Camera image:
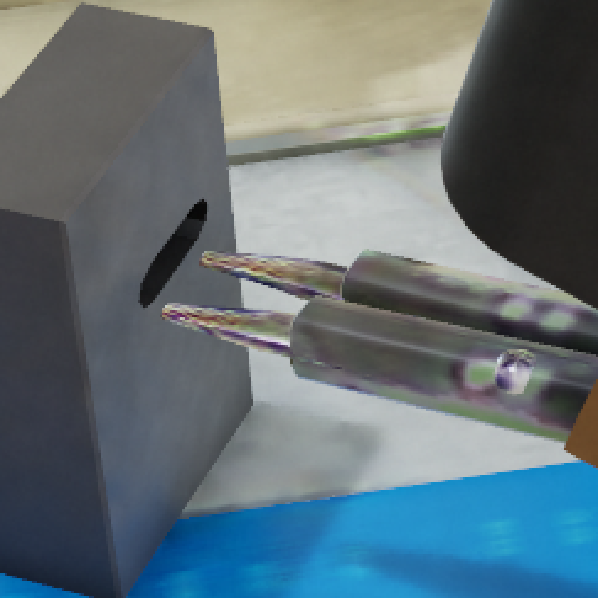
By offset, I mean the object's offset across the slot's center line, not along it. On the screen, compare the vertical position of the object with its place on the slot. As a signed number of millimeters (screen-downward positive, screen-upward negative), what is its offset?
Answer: +3.1 mm
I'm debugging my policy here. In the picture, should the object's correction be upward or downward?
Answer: Upward
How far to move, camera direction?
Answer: 11.6 mm away from the camera.
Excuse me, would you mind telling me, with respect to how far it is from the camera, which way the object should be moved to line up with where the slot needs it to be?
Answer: Farther from the camera
